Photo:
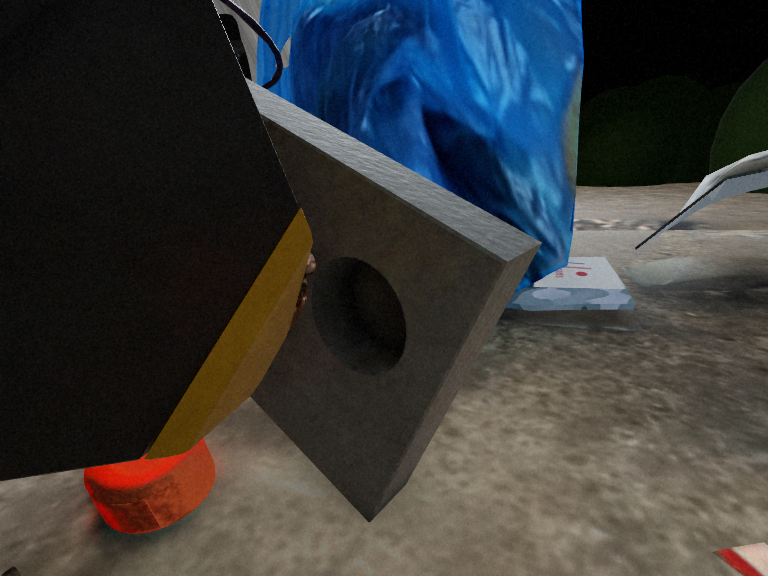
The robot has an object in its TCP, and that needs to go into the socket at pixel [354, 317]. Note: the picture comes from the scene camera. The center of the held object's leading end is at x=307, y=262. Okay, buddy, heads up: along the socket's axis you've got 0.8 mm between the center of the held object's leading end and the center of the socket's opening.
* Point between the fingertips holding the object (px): x=220, y=329
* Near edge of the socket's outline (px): x=400, y=304
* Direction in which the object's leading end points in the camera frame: [0.62, -0.27, 0.73]
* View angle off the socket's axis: 47°
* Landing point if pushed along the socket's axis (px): x=309, y=261
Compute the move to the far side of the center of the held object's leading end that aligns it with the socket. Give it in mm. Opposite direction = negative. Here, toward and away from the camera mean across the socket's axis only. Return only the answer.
-9.2
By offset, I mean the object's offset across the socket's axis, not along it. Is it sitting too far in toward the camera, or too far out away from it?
Too far out away from it
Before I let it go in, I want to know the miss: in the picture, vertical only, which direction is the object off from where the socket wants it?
Up
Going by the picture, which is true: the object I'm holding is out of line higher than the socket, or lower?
higher
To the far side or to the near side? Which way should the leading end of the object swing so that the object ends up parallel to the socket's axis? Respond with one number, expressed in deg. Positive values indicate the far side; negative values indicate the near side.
1
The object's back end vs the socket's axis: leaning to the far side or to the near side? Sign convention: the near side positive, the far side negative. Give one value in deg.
-1
